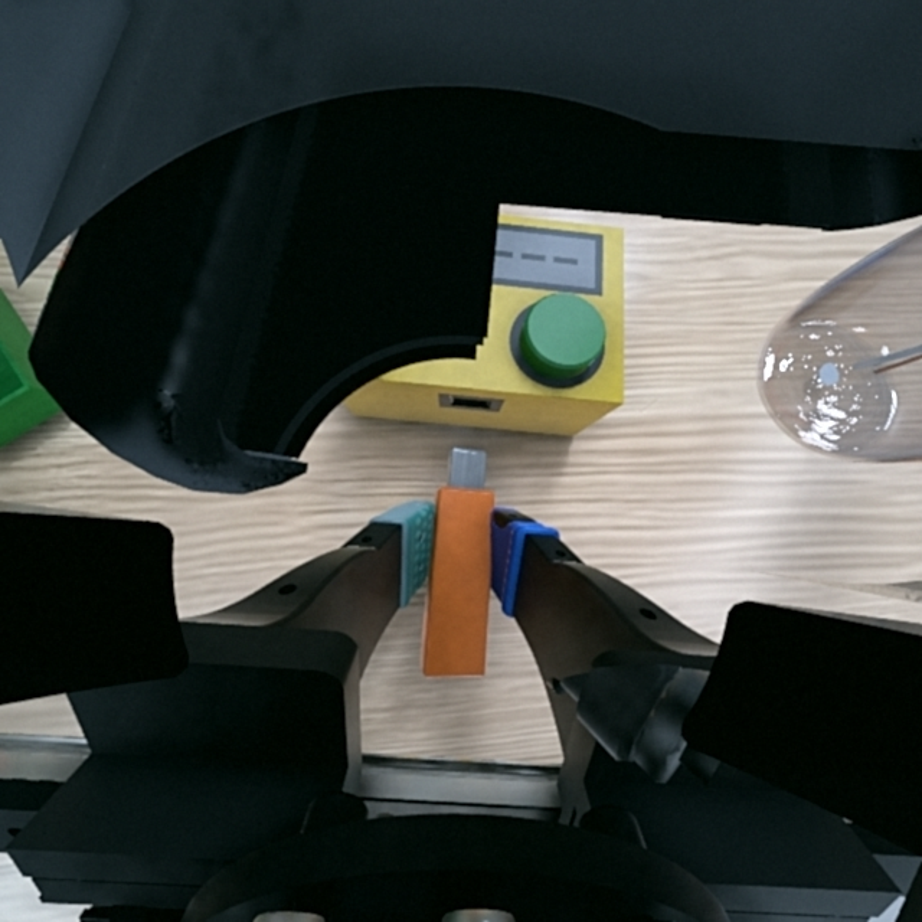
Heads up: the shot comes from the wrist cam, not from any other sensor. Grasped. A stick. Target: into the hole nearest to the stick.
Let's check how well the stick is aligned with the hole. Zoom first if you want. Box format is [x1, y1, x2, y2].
[330, 320, 620, 610]
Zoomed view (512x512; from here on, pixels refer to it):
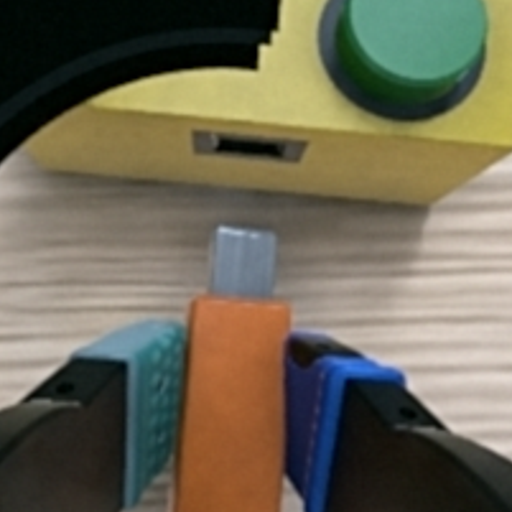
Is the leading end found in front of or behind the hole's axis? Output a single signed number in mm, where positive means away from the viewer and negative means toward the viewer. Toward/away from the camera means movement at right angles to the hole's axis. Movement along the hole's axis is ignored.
-4
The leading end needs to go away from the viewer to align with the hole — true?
yes
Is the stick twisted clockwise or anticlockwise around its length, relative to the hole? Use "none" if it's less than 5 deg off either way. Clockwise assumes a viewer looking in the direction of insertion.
clockwise
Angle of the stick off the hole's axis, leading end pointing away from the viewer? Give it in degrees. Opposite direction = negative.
0
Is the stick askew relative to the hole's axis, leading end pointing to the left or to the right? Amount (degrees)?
0 deg
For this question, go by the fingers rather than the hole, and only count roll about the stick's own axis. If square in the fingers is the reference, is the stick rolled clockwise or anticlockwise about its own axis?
clockwise
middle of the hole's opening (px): (248, 147)
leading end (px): (243, 230)
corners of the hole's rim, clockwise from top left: (214, 137), (284, 144), (279, 156), (213, 150)
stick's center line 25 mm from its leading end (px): (235, 356)
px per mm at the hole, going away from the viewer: 1.6
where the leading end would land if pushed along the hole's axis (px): (251, 140)
